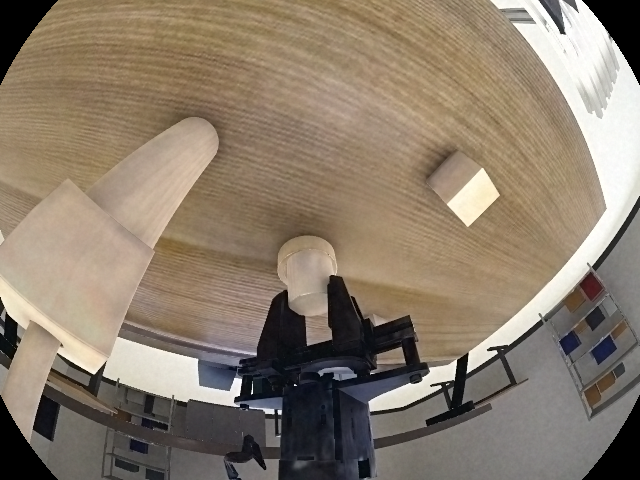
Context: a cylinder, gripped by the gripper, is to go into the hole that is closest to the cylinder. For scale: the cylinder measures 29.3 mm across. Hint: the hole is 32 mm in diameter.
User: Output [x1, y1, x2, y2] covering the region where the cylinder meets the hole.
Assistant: [230, 210, 370, 350]
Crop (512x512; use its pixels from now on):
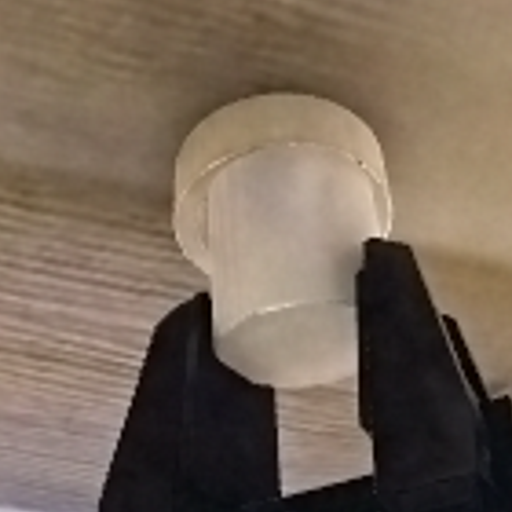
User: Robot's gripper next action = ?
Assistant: Tilt the cylinder's tail end 8° closer to the camera, pivoting on its leading end. Shift the cylinder 1.5 mm left and 11.1 mm farther from the camera. Then guide it straight in.
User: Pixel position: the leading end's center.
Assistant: (289, 196)
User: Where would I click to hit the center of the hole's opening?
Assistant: (283, 226)
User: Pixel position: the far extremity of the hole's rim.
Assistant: (288, 281)
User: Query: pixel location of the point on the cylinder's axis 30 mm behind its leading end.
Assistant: (306, 344)
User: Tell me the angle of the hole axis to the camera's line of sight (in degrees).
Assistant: 47°
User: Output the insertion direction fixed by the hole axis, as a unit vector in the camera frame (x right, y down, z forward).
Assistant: [-0.10, -0.64, 0.77]
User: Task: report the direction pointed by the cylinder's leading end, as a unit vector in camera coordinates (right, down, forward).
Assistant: [-0.11, -0.73, 0.67]
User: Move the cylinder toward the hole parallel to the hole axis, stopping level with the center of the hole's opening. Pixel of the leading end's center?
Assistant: (288, 184)
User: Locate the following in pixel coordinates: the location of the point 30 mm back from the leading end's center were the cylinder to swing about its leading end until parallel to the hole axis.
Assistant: (302, 332)
